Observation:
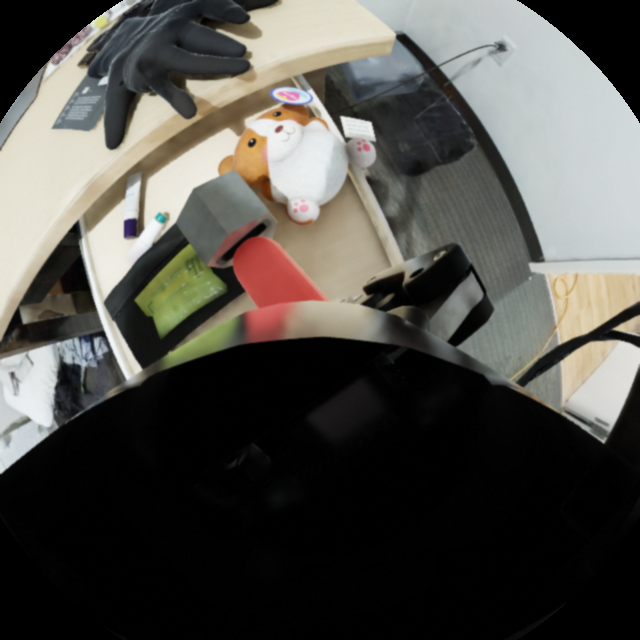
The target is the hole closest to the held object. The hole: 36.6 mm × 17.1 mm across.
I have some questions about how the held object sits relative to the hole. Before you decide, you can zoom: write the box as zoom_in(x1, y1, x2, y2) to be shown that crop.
zoom_in(200, 200, 330, 330)
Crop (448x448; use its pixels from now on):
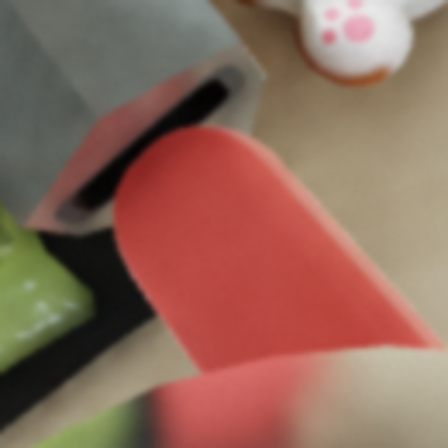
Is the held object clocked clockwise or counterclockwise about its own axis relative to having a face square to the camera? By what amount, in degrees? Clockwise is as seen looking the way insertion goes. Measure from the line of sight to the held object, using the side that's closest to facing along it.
Counterclockwise, 23°
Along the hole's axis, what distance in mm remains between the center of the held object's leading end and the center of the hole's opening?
0.5 mm
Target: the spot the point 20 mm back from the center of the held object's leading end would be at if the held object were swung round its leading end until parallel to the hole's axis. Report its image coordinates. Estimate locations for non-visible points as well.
(213, 231)
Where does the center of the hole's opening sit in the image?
(150, 146)
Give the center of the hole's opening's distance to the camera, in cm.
17.5 cm
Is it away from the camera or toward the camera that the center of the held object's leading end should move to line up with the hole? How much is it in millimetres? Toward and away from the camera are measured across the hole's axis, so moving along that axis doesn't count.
Toward, 2.5 mm
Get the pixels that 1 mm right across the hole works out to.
5.2
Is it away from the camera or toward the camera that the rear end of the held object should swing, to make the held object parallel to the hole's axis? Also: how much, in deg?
Toward, 1°
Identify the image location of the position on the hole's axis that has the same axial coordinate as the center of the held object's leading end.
(152, 148)
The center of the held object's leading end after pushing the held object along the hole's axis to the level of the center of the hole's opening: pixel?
(151, 151)
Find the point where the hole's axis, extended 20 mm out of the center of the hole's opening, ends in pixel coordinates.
(212, 225)
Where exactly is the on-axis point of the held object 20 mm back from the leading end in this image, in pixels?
(214, 231)
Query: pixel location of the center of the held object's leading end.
(152, 153)
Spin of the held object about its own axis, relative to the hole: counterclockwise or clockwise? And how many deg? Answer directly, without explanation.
Counterclockwise, 15°
